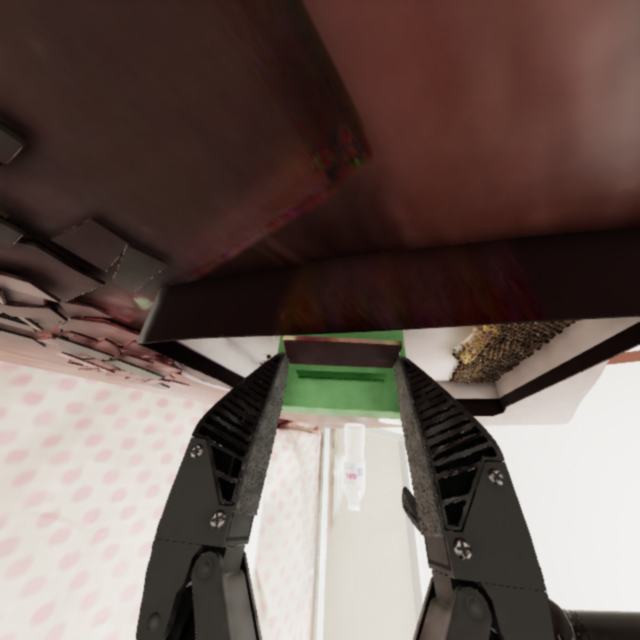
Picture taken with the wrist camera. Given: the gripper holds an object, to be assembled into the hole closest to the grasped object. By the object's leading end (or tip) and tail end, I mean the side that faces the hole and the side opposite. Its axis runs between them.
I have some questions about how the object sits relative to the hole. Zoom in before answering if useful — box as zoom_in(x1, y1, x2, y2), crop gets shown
zoom_in(250, 290, 410, 450)
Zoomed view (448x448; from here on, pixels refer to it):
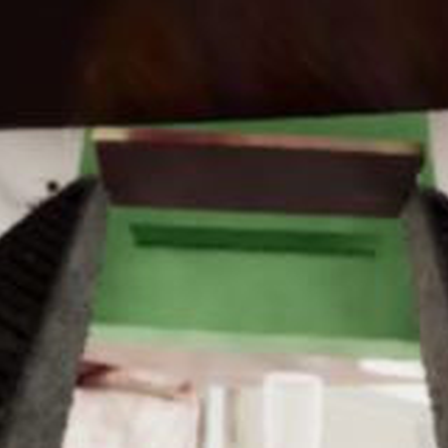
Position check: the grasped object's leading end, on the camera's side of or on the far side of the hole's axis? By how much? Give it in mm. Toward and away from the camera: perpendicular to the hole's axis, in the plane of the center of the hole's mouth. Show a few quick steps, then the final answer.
Leading end at [251, 209], hole at [252, 240]
Gap along the axis ≈ 28.1 mm
Pushed straight in, it lands at [252, 249]
Its miss has a component of 9.4 px towards the camera
Scale that way ≈ 4.1 px/mm
Offset = 9.4 / 4.1 = 2.3 mm
=> 2.3 mm to the camera's side
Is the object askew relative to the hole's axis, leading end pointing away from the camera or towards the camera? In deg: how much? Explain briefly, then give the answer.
Leading end at [251, 209]
20 mm back along its center line: [253, 152]
If it were straight, that would be at [250, 170]
The difference has a component of 18.3 px away from the camera
At about 5.16 px/mm, that's 18.3 / 5.16 = 3.5 mm
Its tail end leans asin(3.5 / 20) = 10° that way, so its leading end points towards the camera
=> 10° towards
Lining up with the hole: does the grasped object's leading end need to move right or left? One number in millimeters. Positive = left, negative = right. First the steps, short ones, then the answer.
Leading end at [251, 209], hole at [252, 240]
Gap along the axis ≈ 28.1 mm
Pushed straight in, it lands at [252, 249]
Its miss has a component of 0.3 px left
Scale that way ≈ 4.17 px/mm
Offset = 0.3 / 4.17 = 0.1 mm
=> -0.1
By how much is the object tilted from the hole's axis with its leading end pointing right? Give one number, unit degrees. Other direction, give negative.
-1
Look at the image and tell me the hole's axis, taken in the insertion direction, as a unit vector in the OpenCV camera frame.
[0.08, 0.51, 0.86]
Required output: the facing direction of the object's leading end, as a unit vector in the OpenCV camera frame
[0.05, 0.65, 0.76]
